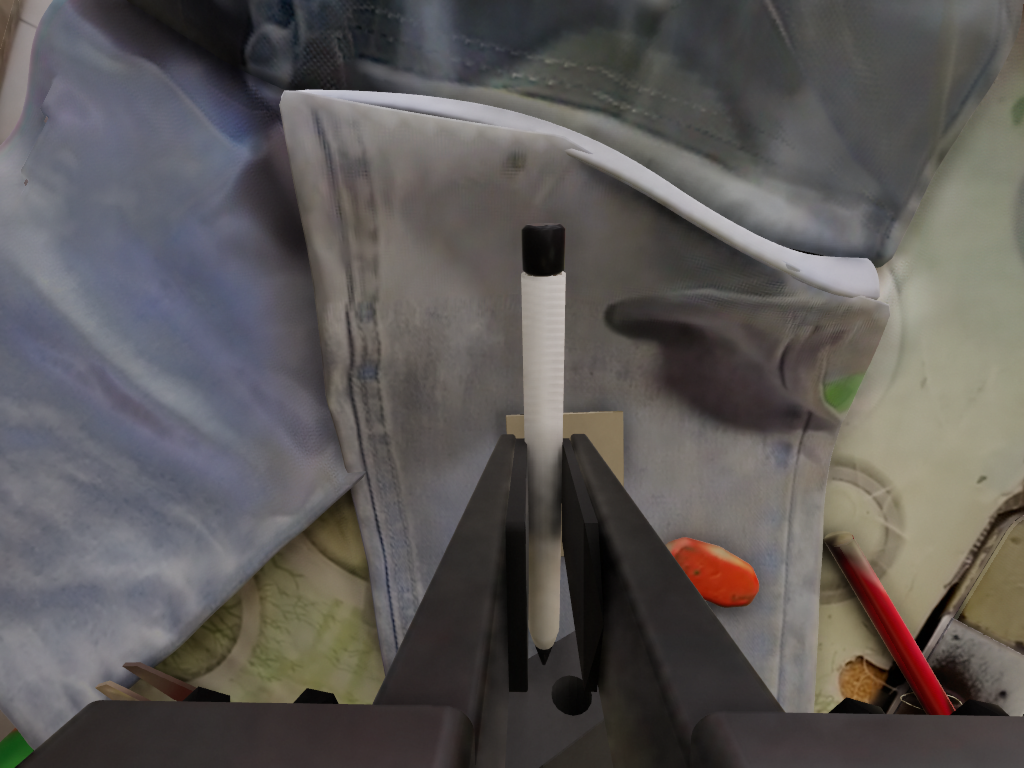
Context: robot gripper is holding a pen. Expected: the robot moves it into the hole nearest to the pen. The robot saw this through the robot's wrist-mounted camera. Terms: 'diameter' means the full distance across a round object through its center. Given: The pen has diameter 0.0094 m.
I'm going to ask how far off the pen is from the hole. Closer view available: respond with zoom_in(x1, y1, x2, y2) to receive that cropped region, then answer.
zoom_in(480, 570, 670, 760)
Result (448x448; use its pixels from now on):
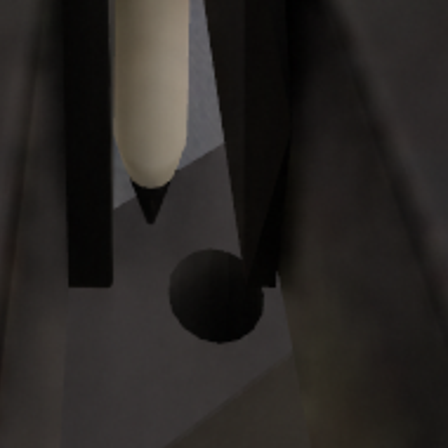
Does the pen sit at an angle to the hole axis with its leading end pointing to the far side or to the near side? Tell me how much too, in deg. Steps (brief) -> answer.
If it were straight, the pen would be seen about 38° from end-on
It's seen about 35° from end-on
Its rear end leans 38 - 35 = 3° to the near side, so its leading end points to the far side
Answer: 3° to the far side
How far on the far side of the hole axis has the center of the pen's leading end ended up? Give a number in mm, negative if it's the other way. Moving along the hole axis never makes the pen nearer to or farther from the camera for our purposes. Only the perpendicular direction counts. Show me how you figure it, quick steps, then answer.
Leading end at [150, 224], hole at [215, 294]
Gap along the axis ≈ 3.9 mm
Pushed straight in, it lands at [150, 244]
Its miss has a component of 43.6 px to the far side
Scale that way ≈ 7.06 px/mm
Offset = 43.6 / 7.06 = 6.2 mm
Answer: 6.2
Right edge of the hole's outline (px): [264, 298]
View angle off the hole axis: 36°
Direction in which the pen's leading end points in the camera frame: [0.03, 0.92, 0.39]
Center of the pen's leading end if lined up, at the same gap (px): [216, 273]
